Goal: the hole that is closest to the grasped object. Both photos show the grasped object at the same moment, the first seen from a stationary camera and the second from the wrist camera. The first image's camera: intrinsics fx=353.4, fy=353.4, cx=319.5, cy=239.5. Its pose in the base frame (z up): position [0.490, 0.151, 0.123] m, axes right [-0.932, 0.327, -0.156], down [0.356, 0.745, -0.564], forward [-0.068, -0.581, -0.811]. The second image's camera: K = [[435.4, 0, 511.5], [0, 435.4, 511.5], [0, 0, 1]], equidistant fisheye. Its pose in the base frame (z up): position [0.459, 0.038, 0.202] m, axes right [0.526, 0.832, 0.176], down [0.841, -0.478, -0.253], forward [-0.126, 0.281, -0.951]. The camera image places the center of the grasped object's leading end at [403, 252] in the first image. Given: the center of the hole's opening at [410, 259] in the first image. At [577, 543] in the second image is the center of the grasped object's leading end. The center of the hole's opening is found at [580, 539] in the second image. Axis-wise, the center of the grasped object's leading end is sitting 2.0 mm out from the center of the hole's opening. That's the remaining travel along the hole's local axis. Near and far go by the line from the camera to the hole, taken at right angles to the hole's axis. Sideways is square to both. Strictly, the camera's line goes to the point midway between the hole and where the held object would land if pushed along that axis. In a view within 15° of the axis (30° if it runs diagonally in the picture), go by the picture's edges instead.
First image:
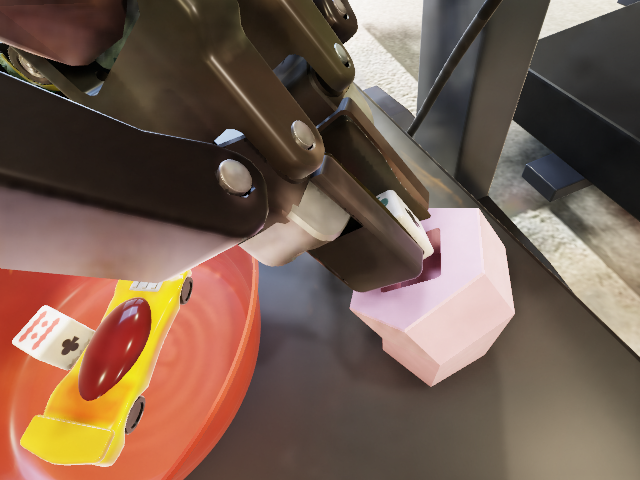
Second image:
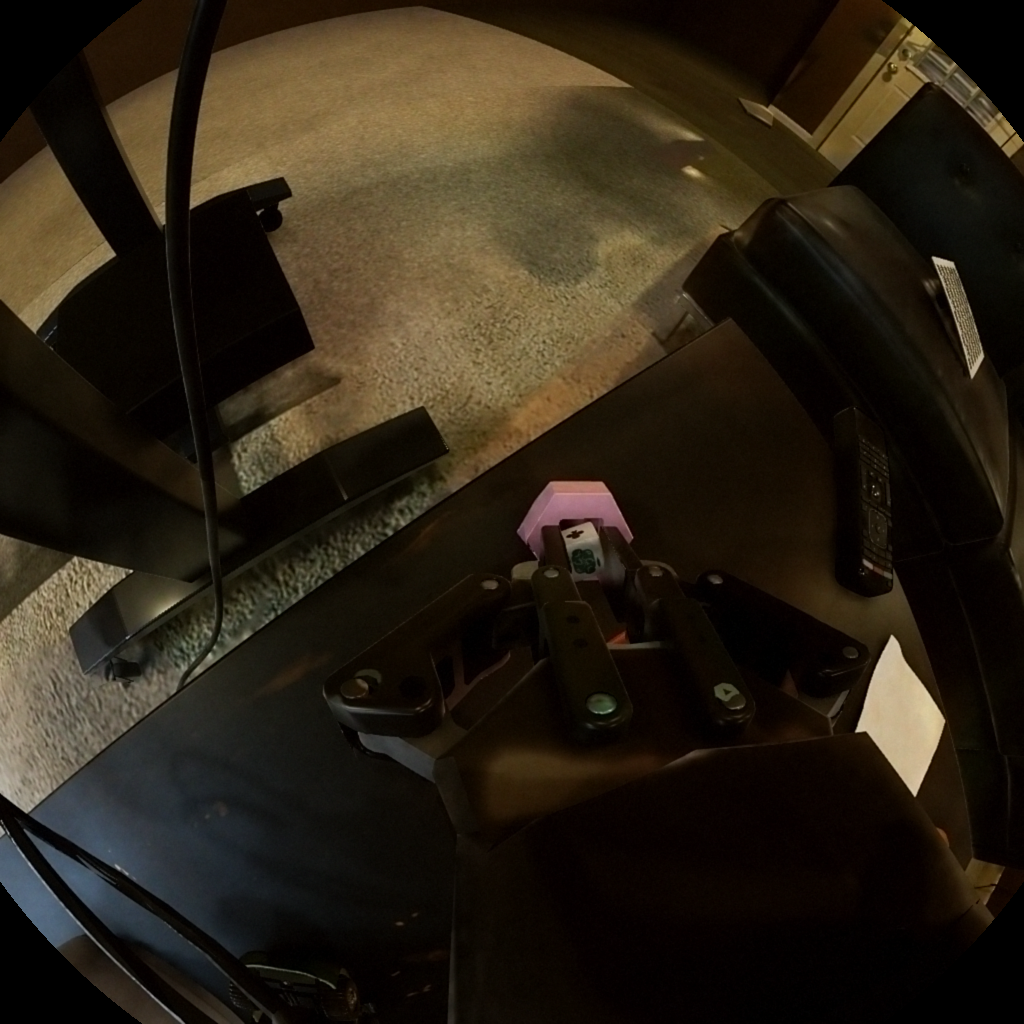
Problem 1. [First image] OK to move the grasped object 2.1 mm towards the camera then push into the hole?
No. Twist the grasped object 18° clockwise, as seen from its tail end. Then make that move, and slide it straight in.
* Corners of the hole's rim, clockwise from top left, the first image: [386, 246], [441, 225], [441, 276], [378, 294]
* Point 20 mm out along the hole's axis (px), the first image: [368, 213]
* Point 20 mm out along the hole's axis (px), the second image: [588, 561]
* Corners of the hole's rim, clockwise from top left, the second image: [559, 518], [604, 518], [600, 559], [557, 560]
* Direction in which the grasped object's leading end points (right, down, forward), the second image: [-0.01, -0.36, 0.93]
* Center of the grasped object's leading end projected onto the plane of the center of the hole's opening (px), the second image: [576, 541]
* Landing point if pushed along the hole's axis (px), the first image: [407, 256]
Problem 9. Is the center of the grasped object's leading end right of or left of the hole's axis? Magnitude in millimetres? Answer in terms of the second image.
2.0 mm left
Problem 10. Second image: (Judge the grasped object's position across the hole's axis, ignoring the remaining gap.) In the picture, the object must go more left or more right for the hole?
More right
